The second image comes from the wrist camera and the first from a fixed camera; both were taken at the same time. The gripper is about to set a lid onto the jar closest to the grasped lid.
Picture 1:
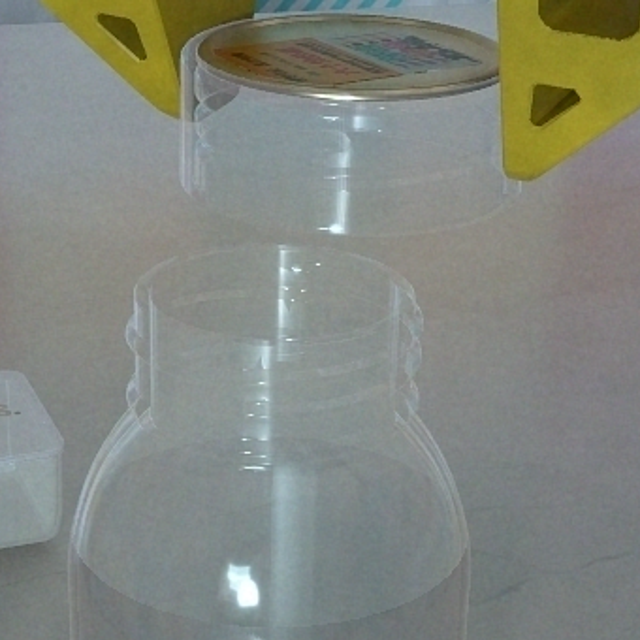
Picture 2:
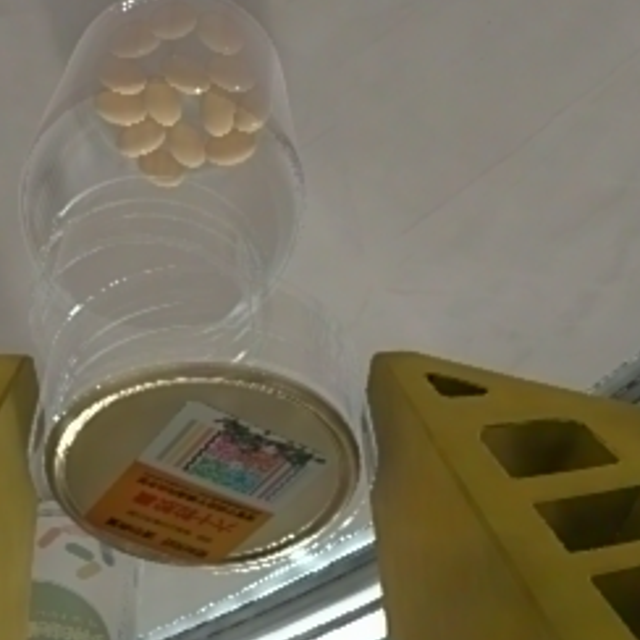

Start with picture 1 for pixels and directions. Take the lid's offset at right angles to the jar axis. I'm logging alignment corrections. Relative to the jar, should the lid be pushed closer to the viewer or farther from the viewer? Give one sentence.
It should be pushed farther from the viewer.
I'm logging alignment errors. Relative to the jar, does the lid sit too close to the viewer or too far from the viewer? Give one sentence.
It sits too close to the viewer.
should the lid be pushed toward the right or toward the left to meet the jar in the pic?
toward the left
